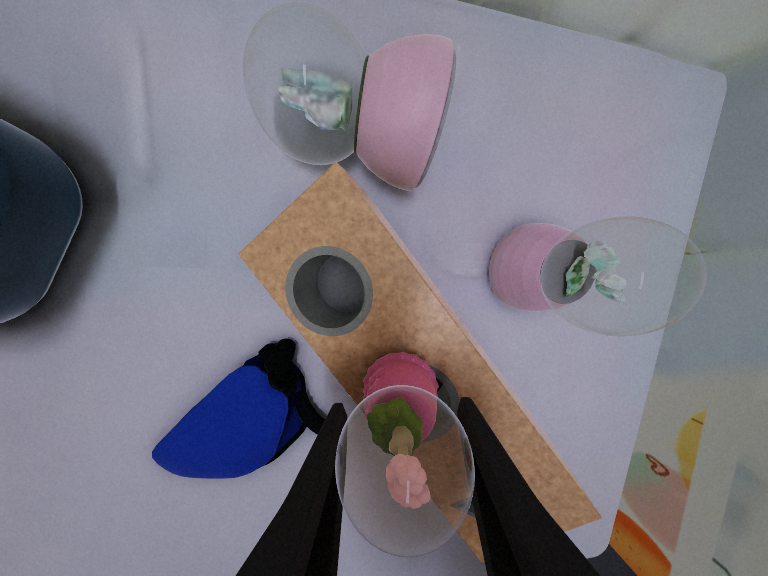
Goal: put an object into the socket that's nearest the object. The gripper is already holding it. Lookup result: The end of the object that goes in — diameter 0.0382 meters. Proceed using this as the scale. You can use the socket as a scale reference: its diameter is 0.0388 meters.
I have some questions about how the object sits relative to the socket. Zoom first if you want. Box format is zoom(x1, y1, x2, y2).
zoom(270, 226, 620, 576)
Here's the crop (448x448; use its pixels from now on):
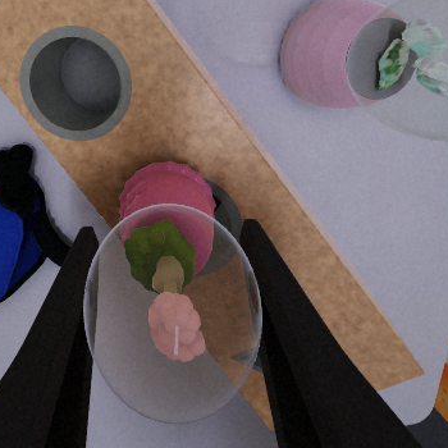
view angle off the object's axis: 32°
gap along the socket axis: 4.1 mm

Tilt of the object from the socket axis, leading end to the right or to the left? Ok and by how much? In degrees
left, 6°

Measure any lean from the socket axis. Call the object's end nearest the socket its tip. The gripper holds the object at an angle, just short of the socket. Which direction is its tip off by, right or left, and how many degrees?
Left, 6 degrees
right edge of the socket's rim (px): [231, 234]
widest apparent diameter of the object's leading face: 94 px
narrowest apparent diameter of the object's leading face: 85 px

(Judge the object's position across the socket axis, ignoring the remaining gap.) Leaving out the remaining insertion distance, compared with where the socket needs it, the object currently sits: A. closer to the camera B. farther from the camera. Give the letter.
A

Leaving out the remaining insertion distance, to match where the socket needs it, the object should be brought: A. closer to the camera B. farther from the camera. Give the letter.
B
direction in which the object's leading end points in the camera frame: [0.04, -0.17, 0.99]
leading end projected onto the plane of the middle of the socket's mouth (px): [167, 198]
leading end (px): [166, 203]
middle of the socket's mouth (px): [183, 226]
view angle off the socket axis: 35°
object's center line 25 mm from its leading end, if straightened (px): [160, 247]
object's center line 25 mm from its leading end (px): [168, 247]
